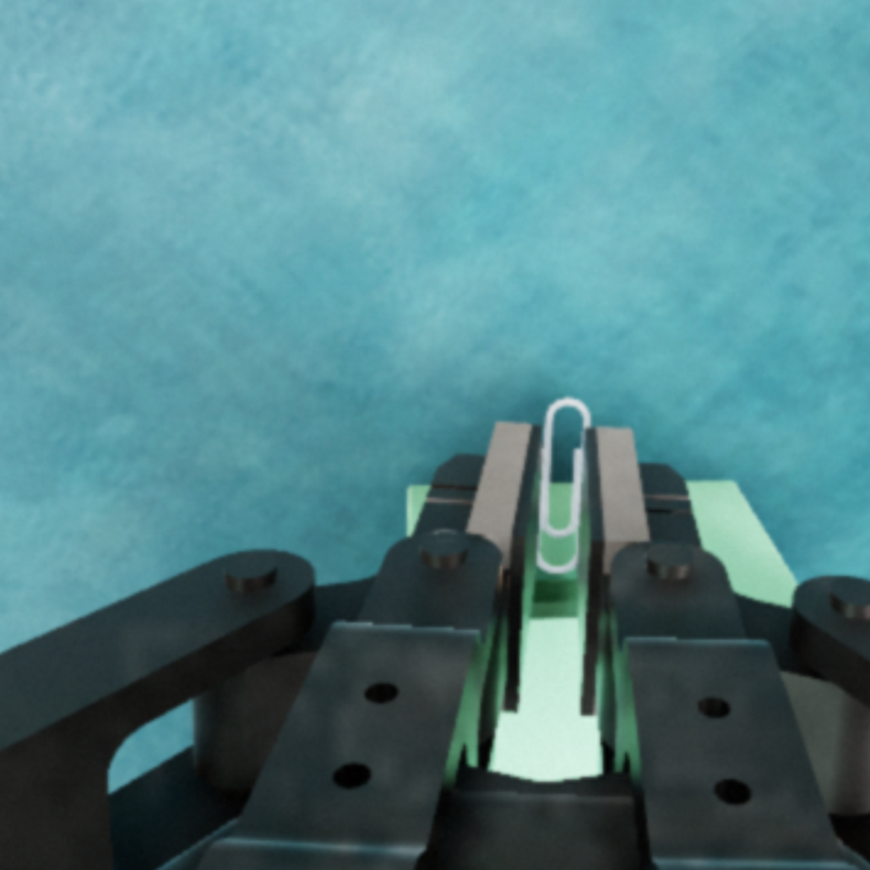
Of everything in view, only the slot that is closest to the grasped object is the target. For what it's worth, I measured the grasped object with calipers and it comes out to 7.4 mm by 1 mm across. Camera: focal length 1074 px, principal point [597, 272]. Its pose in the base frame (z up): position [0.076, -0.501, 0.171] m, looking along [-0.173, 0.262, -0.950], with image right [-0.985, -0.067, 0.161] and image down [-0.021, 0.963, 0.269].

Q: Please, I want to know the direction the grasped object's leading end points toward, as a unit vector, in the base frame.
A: [-0.01, 1.00, -0.01]

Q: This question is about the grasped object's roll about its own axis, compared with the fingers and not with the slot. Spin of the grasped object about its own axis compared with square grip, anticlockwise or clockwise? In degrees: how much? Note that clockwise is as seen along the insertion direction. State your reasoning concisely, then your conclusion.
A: Across its leading end, its midline runs from [536, 572] to [576, 573]
Square in the fingers, that would run from [536, 572] to [576, 574]
So it's rolled about 1° anticlockwise
So: 1° anticlockwise

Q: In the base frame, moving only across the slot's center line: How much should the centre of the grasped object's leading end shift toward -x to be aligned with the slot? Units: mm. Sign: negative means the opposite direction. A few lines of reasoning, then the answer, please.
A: Move to the right ≈ 0.4 mm, along [-0.99, 0.00, 0.16]
Move away from the viewer ≈ -3.7 mm, along [-0.16, 0.00, -0.99]
x: 0.4 × -0.99 + -3.7 × -0.16 = 0.2 mm
So: -0.2

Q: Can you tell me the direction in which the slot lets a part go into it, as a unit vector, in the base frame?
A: [0.00, 1.00, 0.00]

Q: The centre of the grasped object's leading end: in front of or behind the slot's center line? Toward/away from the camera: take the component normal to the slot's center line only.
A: Behind

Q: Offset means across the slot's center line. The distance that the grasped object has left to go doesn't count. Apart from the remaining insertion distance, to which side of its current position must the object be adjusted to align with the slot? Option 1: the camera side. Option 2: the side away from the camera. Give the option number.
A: 1

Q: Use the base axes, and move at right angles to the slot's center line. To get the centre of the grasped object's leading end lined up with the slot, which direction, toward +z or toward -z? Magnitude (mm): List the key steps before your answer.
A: Move to the right ≈ 0.4 mm, along [-0.99, 0.00, 0.16]
Move away from the viewer ≈ -3.7 mm, along [-0.16, 0.00, -0.99]
z: 0.4 × 0.16 + -3.7 × -0.99 = 3.7 mm
So: 3.7 mm +z
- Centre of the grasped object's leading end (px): [556, 573]
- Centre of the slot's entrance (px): [558, 590]
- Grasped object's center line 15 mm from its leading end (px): [561, 481]
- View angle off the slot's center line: 58°
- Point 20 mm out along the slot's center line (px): [566, 464]
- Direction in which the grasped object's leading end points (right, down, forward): [-0.06, 0.96, 0.27]
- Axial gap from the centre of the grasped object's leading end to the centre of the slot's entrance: 0.6 mm
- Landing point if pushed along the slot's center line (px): [556, 576]
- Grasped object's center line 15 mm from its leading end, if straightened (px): [562, 481]
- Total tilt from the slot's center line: 1°
